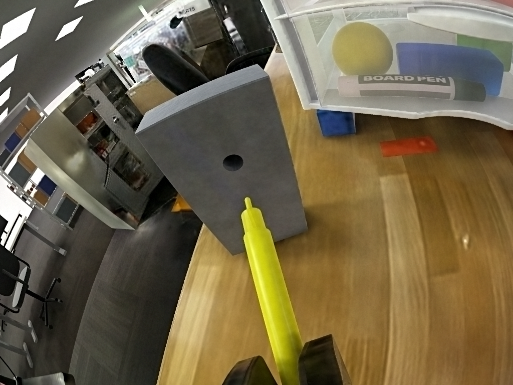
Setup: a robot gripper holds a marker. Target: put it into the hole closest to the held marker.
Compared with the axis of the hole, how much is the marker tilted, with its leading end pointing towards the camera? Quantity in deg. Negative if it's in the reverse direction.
0
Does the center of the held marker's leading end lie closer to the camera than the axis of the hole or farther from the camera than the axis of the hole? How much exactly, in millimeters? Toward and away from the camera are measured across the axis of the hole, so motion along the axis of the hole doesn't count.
3 mm farther
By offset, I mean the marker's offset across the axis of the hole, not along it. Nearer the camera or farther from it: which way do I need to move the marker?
Nearer the camera.
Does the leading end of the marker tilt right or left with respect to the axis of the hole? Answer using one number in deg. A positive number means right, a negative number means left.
-1
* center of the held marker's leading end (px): (246, 198)
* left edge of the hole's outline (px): (222, 165)
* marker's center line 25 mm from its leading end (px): (259, 245)
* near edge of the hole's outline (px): (231, 154)
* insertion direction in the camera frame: [-0.19, -0.69, 0.69]
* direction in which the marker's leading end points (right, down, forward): [-0.21, -0.69, 0.69]
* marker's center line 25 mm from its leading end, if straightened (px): (257, 245)
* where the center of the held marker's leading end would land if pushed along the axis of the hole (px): (239, 166)
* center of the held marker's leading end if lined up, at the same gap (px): (239, 194)
